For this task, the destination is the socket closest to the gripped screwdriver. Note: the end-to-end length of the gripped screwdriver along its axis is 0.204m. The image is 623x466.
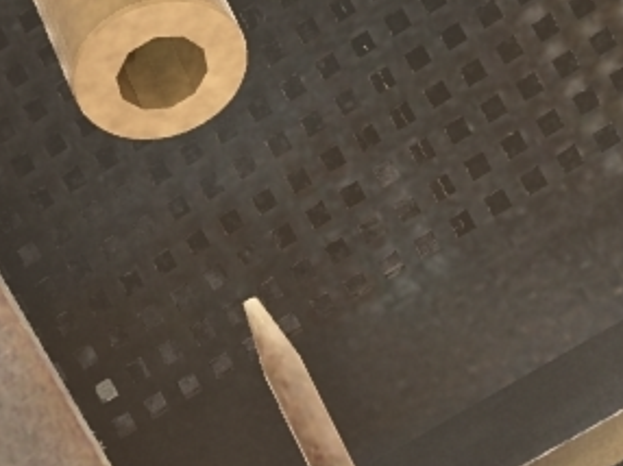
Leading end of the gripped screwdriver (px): [250, 302]
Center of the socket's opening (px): [162, 73]
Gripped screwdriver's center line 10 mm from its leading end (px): [289, 382]
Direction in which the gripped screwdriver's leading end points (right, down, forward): [-0.45, -0.87, 0.21]
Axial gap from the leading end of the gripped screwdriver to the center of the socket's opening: 25.6 mm
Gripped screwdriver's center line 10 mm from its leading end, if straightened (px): [284, 377]
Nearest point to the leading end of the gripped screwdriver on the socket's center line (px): [244, 255]
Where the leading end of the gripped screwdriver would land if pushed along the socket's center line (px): [172, 125]
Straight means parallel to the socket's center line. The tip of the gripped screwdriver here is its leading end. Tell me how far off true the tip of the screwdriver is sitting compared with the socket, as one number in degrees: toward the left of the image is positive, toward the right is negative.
2°
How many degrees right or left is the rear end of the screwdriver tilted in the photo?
2° right.
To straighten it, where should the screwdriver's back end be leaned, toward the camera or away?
It should be leaned toward the camera.
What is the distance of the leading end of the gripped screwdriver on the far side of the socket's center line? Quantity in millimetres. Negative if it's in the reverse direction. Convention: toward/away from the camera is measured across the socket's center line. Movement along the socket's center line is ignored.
7.7
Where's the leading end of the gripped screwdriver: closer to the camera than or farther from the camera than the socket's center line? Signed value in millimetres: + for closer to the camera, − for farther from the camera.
-7.7
